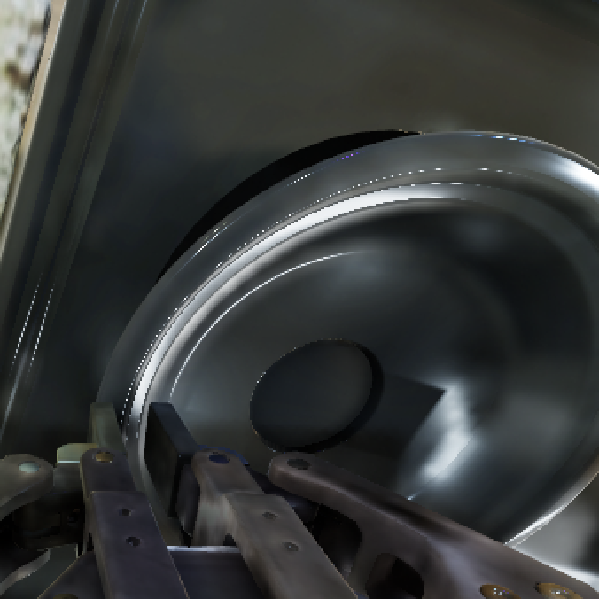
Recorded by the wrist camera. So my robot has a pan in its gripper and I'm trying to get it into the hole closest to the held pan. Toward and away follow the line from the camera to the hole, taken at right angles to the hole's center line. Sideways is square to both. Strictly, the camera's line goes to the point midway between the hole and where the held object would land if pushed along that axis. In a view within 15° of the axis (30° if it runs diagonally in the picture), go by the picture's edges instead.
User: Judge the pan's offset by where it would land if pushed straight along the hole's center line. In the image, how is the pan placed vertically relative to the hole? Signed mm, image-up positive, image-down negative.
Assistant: -16.5 mm
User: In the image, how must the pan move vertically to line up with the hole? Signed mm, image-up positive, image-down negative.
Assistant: +16.5 mm
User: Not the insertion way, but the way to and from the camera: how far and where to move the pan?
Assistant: 7.7 mm farther from the camera
